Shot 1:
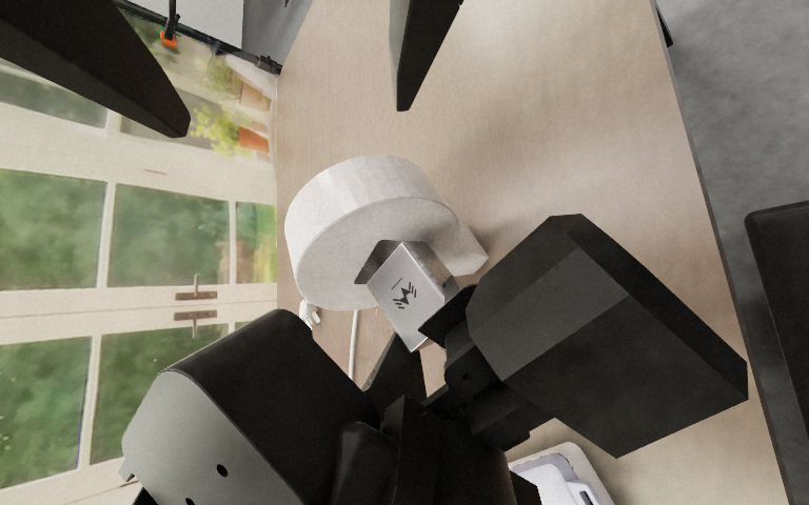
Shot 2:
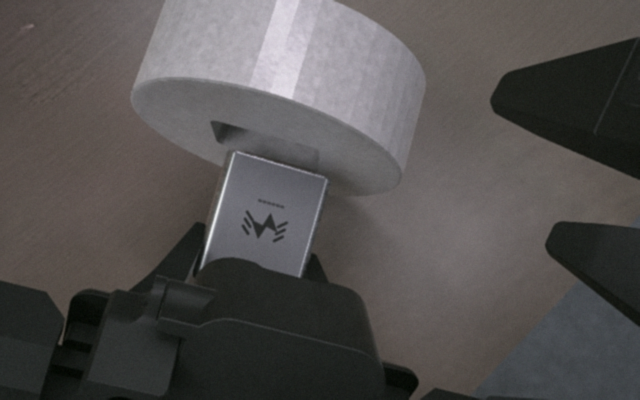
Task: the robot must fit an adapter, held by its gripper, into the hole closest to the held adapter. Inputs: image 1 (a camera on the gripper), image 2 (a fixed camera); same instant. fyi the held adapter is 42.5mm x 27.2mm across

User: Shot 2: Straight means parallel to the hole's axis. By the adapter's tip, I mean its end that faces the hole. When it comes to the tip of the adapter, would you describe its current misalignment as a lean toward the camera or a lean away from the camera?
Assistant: Toward

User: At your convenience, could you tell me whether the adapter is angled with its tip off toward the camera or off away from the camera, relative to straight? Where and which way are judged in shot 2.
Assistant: Toward

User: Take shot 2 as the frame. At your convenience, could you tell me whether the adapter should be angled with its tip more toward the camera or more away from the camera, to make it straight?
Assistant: Away

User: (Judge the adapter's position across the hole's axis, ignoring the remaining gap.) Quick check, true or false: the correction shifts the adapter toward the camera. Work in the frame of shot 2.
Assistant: True

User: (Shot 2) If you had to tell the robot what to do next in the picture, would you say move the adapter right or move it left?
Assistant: I'd say move it left.
